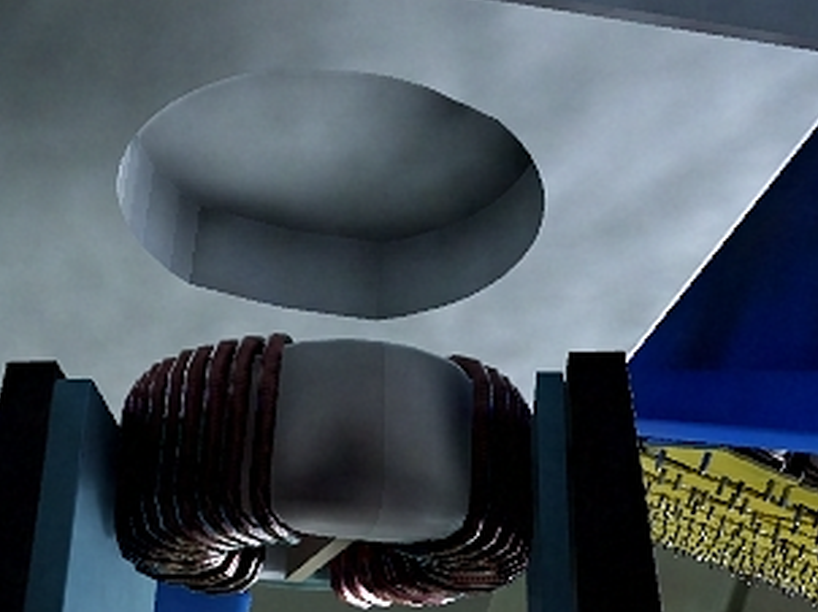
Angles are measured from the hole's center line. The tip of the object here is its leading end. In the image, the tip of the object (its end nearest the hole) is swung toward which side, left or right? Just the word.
left

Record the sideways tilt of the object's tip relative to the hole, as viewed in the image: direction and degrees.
Left, 2°

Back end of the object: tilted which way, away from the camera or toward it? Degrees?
Away from the camera, 8°

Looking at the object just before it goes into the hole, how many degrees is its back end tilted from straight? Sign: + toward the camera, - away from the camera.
-8°

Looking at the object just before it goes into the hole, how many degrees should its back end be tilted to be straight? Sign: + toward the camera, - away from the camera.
+8°

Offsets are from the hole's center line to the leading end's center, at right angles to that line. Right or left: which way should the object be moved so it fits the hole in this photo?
left

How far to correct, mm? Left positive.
1 mm
